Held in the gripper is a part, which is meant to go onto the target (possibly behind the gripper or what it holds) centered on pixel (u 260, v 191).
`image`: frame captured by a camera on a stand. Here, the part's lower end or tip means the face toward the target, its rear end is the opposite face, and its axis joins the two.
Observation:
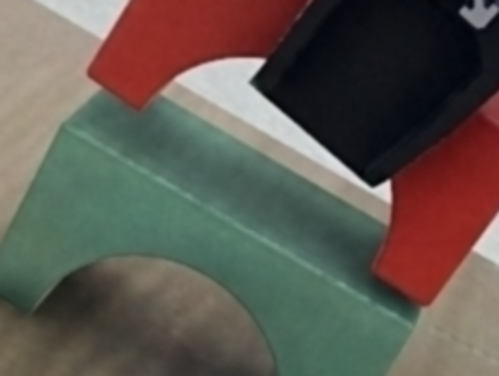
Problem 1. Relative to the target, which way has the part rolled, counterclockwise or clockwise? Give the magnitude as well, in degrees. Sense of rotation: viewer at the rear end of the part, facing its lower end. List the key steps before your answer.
Across its lower end, its midline runs from (113, 48) to (442, 273)
Matched to the target, that would run from (112, 49) to (442, 273)
So it's rolled about 0°
Answer: 0 deg
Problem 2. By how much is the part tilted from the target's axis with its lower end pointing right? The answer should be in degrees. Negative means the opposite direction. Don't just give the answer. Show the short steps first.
Lower end at (277, 160)
10 mm back along its center line: (311, 109)
If it were straight, that would be at (307, 106)
The difference has a component of 5.3 px right
At about 6.72 px/mm, that's 5.3 / 6.72 = 0.8 mm
Its rear end leans asin(0.8 / 10) = 5° that way, so its lower end points left
Answer: -5
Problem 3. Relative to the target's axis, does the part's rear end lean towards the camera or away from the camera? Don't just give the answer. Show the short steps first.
If it were straight, the part would be seen about 69° from end-on
It's seen about 67° from end-on
Its rear end leans 69 - 67 = 2° towards the camera, so its lower end points away from the camera
Answer: towards
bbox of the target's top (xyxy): [58, 67, 445, 328]
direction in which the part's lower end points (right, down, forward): [-0.51, 0.78, 0.36]
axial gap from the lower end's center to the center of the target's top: 5.7 mm
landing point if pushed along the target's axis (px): (259, 191)
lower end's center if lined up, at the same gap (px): (277, 160)
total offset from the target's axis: 0.1 mm
